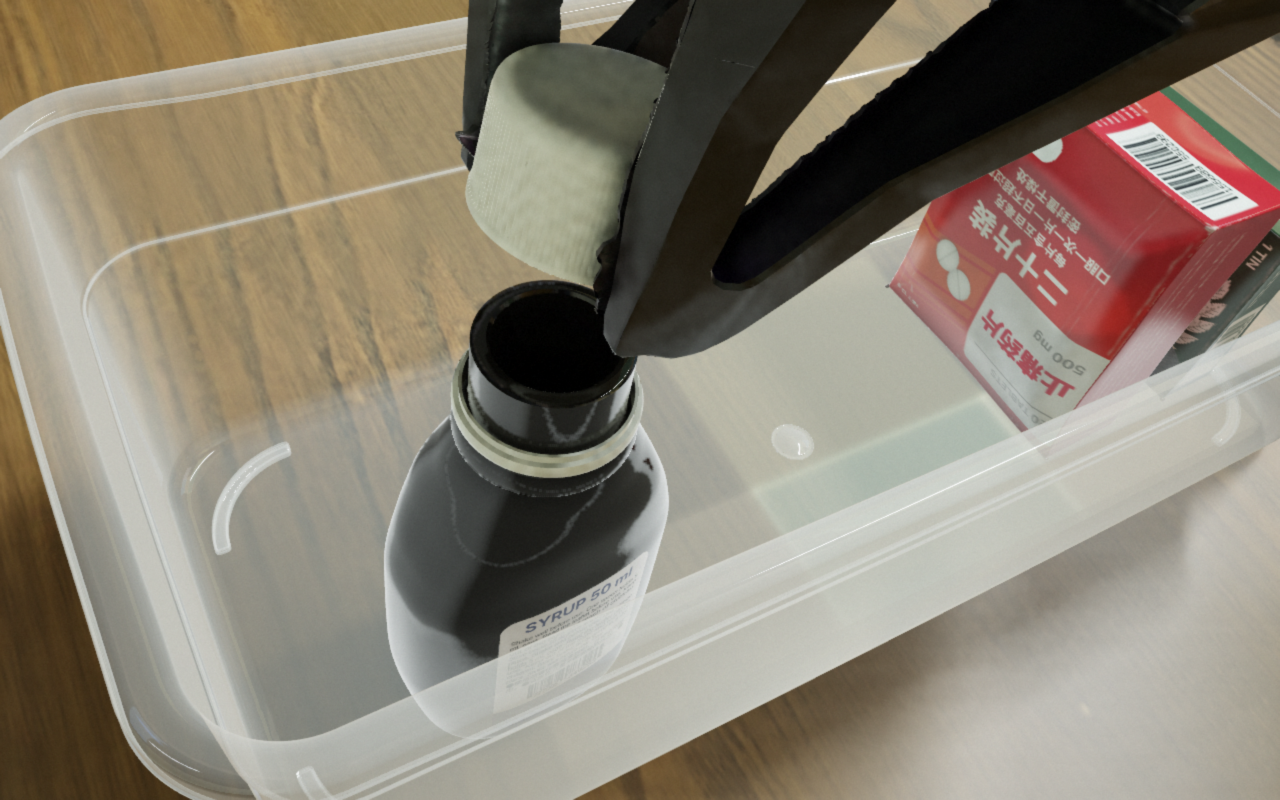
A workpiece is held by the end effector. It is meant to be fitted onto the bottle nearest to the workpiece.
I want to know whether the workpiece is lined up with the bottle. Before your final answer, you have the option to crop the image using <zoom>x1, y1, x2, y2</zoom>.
<zoom>360, 90, 890, 620</zoom>
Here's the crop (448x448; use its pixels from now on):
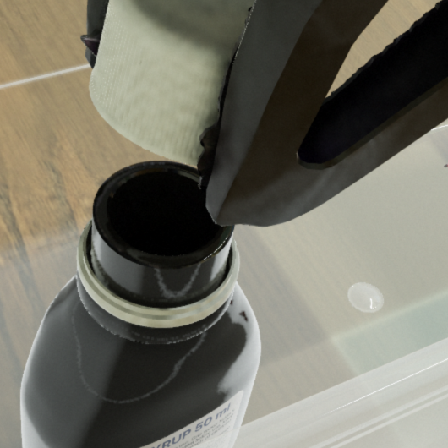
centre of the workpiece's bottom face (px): x=190, y=106
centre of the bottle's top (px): x=165, y=210
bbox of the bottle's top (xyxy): [92, 158, 235, 267]
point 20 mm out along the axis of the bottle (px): x=176, y=124
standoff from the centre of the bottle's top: 2.67 cm
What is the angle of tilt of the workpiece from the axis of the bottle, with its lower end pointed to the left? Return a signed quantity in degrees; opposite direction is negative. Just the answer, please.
+7
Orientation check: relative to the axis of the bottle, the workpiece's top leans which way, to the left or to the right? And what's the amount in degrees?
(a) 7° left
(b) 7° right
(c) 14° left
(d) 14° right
b
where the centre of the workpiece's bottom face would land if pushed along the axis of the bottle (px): x=173, y=224
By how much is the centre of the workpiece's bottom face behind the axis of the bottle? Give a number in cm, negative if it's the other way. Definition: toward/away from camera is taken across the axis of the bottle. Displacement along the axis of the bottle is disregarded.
-0.28
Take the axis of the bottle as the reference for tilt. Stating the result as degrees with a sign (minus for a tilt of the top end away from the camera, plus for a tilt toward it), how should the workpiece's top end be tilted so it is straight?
+11°
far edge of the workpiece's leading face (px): x=194, y=57
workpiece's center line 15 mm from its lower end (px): x=217, y=13
